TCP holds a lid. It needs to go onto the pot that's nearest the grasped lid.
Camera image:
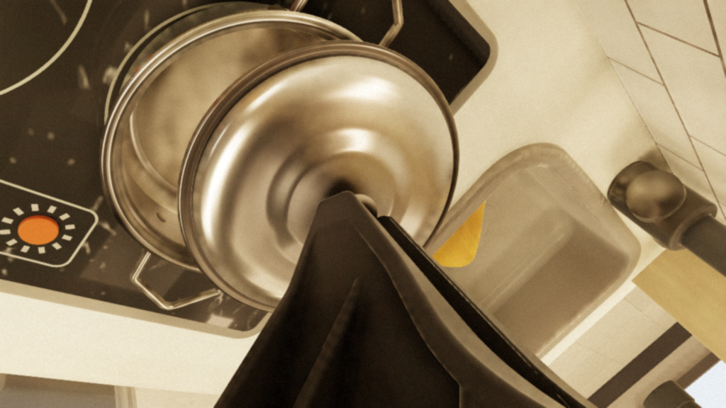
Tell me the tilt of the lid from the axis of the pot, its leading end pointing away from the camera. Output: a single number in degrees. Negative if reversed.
+10
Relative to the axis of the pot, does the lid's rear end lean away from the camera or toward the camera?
toward
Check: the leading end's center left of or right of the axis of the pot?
right
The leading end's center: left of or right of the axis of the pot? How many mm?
right, 12.8 mm
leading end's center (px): (332,191)
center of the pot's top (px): (269,164)
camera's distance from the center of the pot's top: 16.9 cm
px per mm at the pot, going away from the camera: 2.5
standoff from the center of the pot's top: 22.0 mm
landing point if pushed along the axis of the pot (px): (308,155)
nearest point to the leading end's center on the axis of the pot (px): (290,203)
